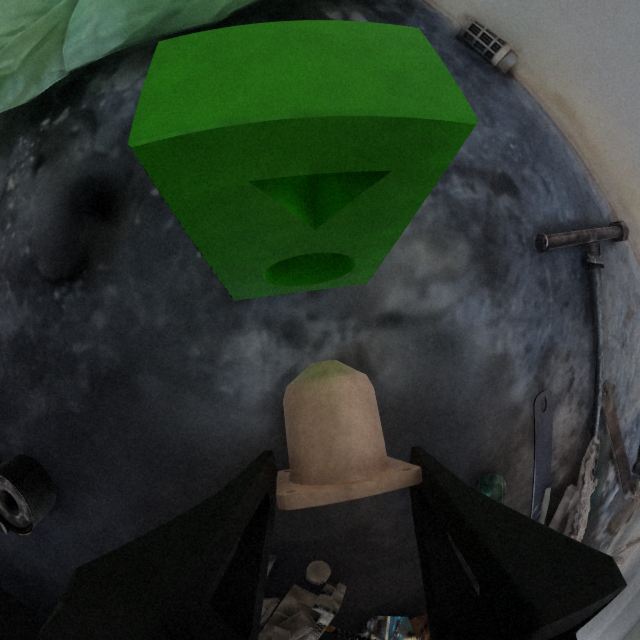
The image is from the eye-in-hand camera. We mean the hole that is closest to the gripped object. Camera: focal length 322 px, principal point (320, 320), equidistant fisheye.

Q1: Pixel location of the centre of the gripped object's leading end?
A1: (323, 362)
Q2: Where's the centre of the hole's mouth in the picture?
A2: (309, 271)
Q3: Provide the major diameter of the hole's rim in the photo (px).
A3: 93 px
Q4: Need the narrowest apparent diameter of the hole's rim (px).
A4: 31 px
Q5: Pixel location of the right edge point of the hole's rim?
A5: (355, 265)
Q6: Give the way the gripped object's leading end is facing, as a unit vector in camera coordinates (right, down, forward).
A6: [-0.14, -0.95, 0.27]
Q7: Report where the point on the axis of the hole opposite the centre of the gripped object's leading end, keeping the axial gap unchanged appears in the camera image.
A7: (323, 362)
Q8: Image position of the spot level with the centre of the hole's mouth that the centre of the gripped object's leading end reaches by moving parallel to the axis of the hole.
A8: (310, 273)
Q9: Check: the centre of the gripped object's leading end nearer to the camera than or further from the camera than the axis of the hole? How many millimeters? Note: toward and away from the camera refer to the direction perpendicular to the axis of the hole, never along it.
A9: further, 3 mm
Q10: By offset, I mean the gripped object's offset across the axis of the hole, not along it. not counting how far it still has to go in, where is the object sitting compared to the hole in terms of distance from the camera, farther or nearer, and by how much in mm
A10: farther, 3 mm
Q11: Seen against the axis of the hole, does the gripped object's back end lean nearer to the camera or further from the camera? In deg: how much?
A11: nearer, 6°
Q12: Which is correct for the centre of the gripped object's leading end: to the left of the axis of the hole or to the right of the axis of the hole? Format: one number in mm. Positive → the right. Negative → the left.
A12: 0
